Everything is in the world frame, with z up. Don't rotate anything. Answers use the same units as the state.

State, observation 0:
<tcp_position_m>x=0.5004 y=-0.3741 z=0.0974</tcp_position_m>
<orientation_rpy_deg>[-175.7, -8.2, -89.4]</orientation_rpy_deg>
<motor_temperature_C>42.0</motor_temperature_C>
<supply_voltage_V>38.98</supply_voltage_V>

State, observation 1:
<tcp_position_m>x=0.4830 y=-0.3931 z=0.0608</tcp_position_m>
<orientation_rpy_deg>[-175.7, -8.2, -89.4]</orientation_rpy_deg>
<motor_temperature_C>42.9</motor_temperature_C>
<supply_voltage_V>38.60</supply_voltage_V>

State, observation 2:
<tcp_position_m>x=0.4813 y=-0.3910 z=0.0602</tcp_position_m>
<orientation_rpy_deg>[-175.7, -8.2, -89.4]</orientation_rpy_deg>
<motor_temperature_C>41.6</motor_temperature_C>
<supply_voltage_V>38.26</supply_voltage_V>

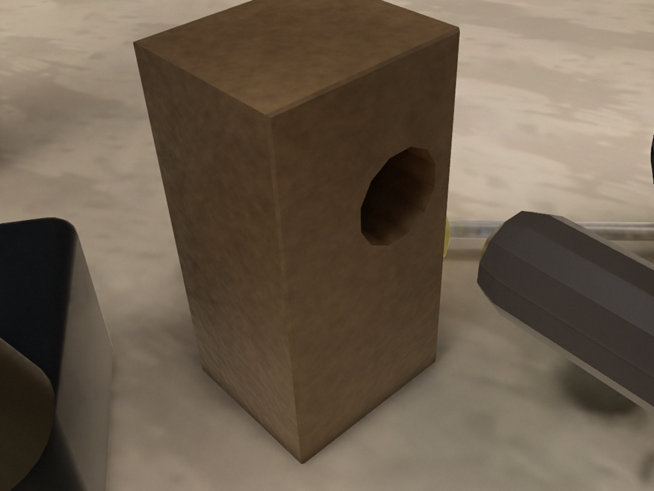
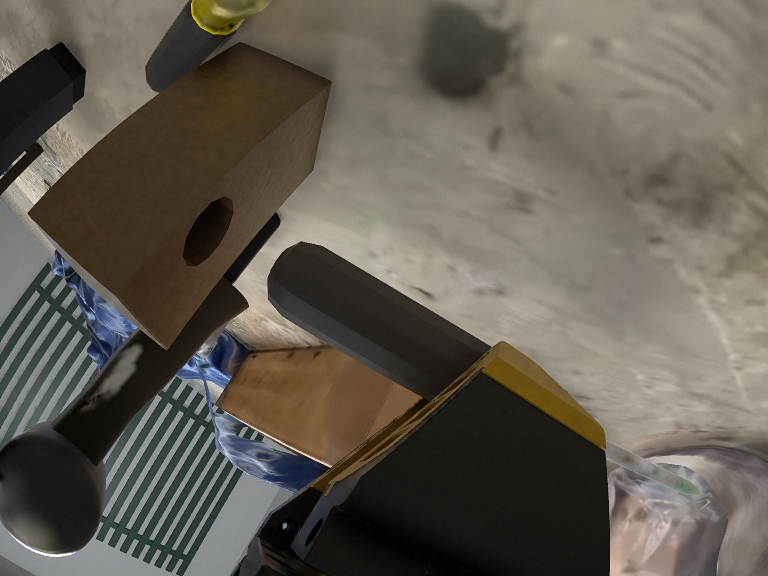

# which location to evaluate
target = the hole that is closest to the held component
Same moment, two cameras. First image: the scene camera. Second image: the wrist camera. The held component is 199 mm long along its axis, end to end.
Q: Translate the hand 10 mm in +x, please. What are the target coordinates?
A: x=0.4913 y=-0.3910 z=0.0602
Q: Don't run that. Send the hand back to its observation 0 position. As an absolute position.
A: x=0.5004 y=-0.3741 z=0.0974
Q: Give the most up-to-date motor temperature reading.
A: 41.6 C
